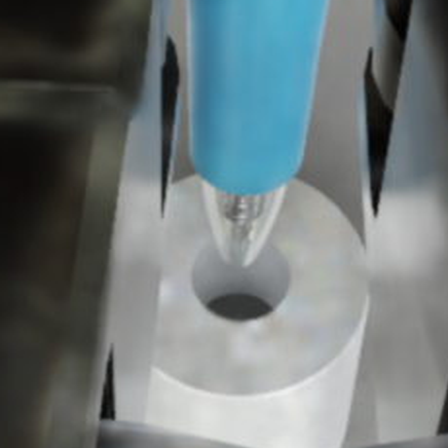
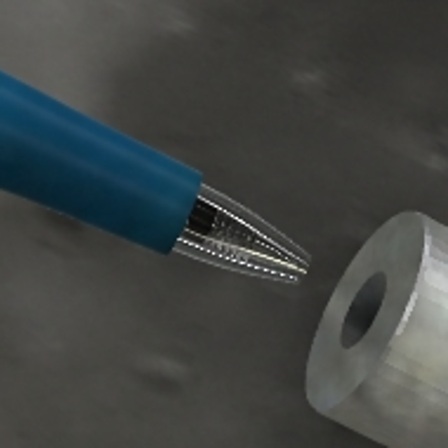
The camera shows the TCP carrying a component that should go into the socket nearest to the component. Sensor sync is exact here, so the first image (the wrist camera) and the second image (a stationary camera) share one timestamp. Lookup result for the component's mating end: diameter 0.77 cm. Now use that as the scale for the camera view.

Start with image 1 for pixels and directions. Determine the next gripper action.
Swing the component's rear end 7 degrees nearer to the camera, pivoting on its leading end. Shift the component 3 mm further from the camera. Then slide it straight in.
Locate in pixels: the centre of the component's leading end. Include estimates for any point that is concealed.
[239, 251]
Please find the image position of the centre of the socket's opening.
[240, 276]
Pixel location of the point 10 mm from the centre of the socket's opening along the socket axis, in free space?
[244, 223]
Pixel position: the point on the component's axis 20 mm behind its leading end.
[249, 109]
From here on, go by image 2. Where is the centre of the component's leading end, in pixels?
[303, 269]
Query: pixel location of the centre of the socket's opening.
[363, 310]
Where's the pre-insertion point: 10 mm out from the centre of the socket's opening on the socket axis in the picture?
[287, 271]
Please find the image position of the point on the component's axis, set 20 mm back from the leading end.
[136, 193]
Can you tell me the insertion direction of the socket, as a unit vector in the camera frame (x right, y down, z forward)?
[0.82, 0.40, 0.40]
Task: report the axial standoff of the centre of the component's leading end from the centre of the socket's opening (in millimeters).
9
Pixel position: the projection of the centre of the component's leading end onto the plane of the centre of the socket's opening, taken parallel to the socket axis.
[373, 305]
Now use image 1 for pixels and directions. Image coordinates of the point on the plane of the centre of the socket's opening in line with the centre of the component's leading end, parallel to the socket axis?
[236, 299]
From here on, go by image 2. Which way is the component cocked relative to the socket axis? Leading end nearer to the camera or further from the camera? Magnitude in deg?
6 degrees nearer
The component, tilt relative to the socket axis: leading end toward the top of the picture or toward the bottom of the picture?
up
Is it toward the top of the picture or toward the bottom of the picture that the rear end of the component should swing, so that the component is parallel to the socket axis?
up
